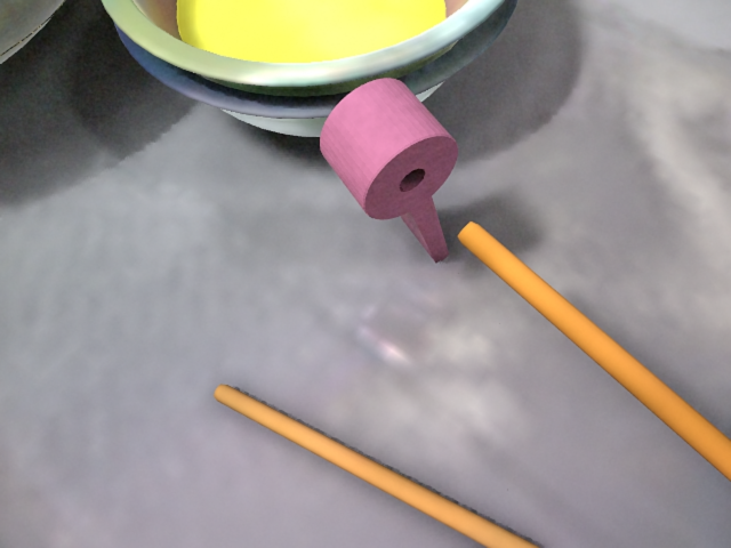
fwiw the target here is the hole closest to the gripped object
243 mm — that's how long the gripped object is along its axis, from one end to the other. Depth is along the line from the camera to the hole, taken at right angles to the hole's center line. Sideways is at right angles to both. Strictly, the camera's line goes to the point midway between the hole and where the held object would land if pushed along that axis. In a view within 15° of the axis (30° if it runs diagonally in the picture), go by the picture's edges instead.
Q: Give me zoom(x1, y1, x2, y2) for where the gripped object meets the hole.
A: zoom(300, 100, 540, 340)
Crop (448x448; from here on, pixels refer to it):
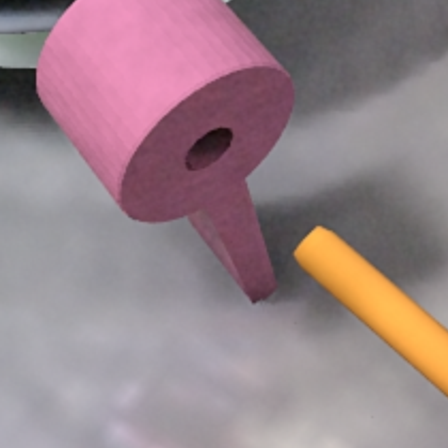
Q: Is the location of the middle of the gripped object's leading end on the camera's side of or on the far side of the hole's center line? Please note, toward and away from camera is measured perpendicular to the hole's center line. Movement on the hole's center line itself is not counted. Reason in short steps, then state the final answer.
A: Leading end at (306, 240), hole at (208, 149)
Gap along the axis ≈ 23.9 mm
Pushed straight in, it lands at (210, 125)
Its miss has a component of 17.3 px towards the camera
Scale that way ≈ 3.22 px/mm
Offset = 17.3 / 3.22 = 5.4 mm
So: Camera's side
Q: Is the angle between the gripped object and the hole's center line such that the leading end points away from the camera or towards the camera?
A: Towards
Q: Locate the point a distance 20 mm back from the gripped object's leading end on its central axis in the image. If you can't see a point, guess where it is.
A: (416, 336)
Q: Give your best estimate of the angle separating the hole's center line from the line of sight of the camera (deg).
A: 61 degrees
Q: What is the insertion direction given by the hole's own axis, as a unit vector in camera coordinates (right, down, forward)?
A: [-0.52, -0.75, 0.40]
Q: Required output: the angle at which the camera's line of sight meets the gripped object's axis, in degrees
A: 83 degrees
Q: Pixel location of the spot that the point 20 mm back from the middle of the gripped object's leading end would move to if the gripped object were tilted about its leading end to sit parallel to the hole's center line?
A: (396, 349)
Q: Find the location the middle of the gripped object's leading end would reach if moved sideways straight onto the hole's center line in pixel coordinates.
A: (301, 262)
